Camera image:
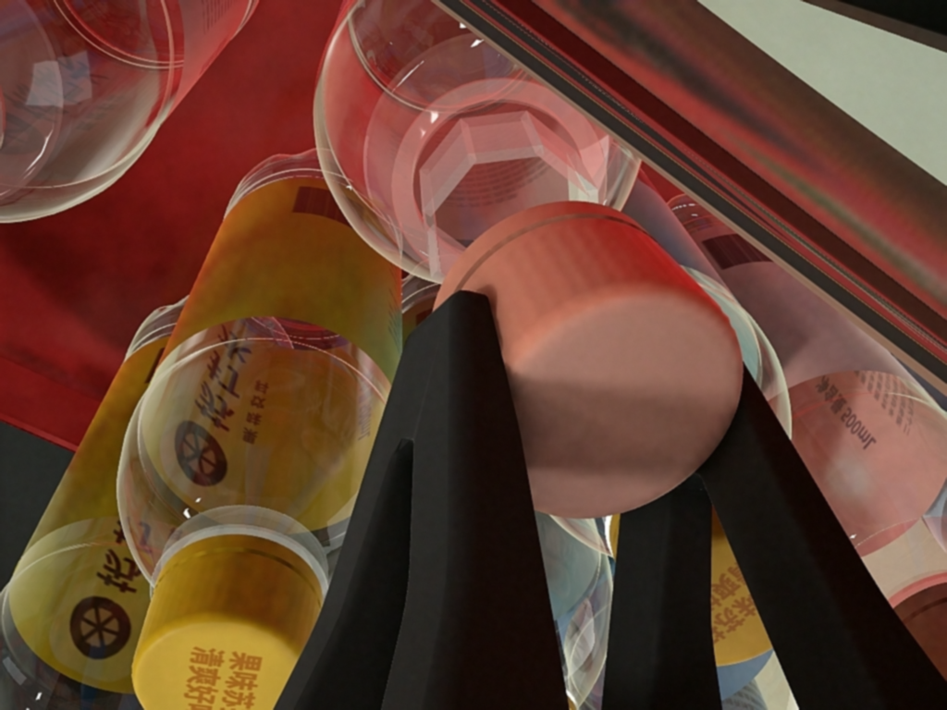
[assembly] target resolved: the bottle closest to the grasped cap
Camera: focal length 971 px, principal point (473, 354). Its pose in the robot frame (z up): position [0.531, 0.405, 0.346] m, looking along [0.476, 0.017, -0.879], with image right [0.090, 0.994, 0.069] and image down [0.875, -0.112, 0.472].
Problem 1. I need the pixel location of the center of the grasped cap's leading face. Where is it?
(551, 318)
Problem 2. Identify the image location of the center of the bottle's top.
(512, 233)
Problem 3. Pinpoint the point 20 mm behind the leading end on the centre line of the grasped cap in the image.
(619, 413)
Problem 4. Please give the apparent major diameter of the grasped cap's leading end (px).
252 px
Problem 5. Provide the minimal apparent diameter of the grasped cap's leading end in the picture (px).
201 px
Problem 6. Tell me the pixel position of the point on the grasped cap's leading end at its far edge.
(576, 410)
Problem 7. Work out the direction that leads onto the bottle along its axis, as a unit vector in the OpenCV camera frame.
[-0.07, -0.47, 0.88]
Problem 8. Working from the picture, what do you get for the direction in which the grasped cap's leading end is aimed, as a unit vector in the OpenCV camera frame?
[-0.28, -0.51, 0.81]
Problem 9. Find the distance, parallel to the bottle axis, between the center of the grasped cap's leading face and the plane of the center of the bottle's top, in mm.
15.5 mm
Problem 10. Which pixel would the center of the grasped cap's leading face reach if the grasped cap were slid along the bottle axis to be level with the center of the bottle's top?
(535, 266)
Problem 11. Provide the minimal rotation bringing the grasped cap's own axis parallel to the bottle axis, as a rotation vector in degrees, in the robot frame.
[12, -5, 0]
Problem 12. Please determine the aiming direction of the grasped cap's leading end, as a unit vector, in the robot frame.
[-0.09, -0.21, -0.97]
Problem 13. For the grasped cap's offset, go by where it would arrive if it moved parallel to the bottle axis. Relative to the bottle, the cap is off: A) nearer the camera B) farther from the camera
B
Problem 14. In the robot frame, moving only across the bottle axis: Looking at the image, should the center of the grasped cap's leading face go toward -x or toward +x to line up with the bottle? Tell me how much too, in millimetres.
-x, 4.9 mm
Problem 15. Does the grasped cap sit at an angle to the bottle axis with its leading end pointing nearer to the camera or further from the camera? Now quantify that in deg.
nearer, 8°
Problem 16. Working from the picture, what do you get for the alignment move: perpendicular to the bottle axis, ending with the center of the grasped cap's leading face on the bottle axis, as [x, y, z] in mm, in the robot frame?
[-4.9, -2.6, 0.0]
